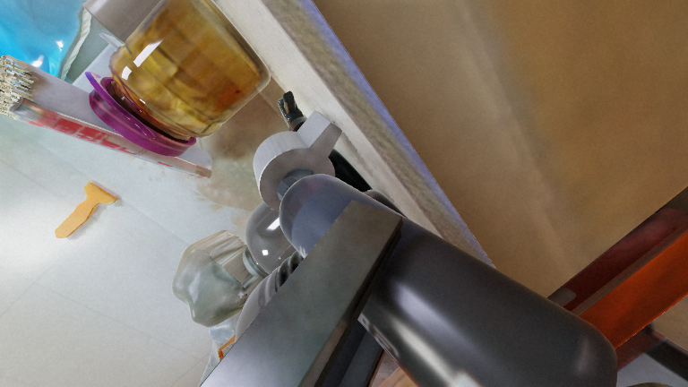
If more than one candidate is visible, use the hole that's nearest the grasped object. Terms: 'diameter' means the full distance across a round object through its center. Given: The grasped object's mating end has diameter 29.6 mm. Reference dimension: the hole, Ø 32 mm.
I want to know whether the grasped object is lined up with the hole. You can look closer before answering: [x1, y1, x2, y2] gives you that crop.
[210, 110, 350, 250]
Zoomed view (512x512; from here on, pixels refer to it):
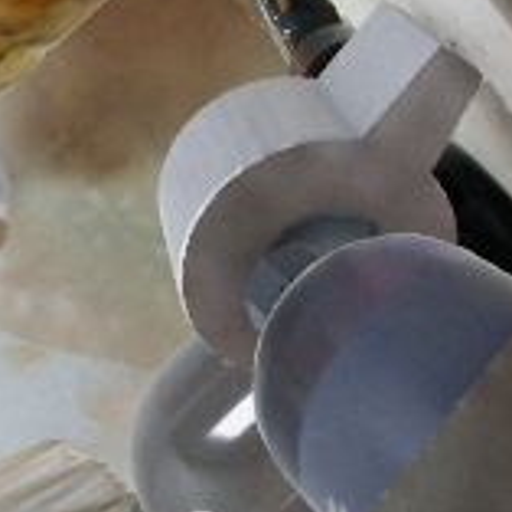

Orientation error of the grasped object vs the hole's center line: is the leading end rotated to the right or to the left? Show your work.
Leading end at (290, 288)
30 mm back along its center line: (372, 354)
If it were straight, that would be at (330, 377)
The difference has a component of 47.5 px to the right
At about 5.73 px/mm, that's 47.5 / 5.73 = 8.3 mm
Its tail end leans asin(8.3 / 30) = 16° that way, so its leading end points to the left
Final answer: left

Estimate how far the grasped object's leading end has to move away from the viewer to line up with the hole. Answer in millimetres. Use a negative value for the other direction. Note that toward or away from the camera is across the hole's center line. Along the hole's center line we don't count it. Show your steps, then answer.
Leading end at (290, 288), hole at (328, 271)
Gap along the axis ≈ 19.3 mm
Pushed straight in, it lands at (270, 243)
Its miss has a component of 49.7 px toward the viewer
Scale that way ≈ 3.75 px/mm
Offset = 49.7 / 3.75 = 13.3 mm
Final answer: 13.3
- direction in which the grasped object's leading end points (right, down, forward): [-0.65, -0.41, 0.64]
